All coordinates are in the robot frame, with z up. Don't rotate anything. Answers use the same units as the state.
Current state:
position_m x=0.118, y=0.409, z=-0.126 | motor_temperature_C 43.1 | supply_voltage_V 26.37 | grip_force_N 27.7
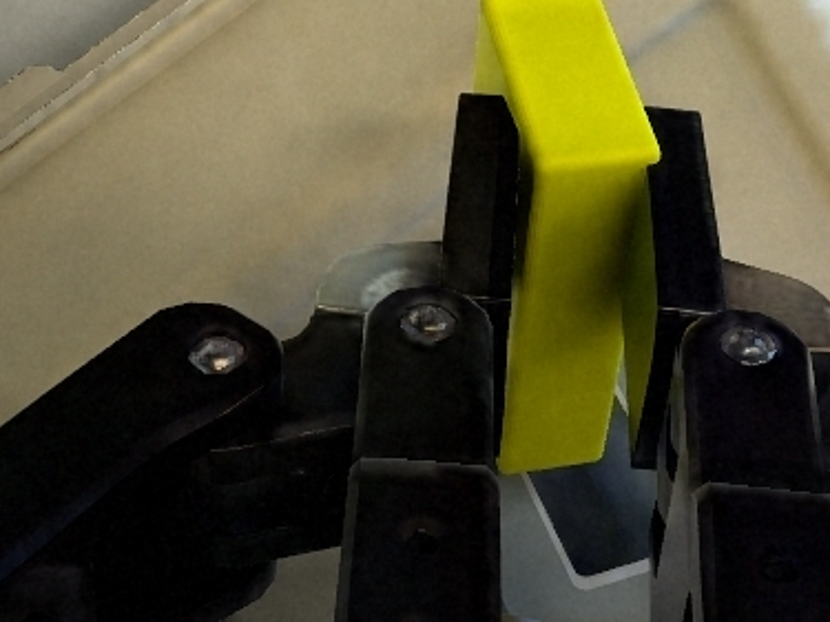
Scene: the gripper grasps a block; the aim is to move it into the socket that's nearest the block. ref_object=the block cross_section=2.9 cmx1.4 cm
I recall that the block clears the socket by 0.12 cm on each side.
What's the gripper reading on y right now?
0.409
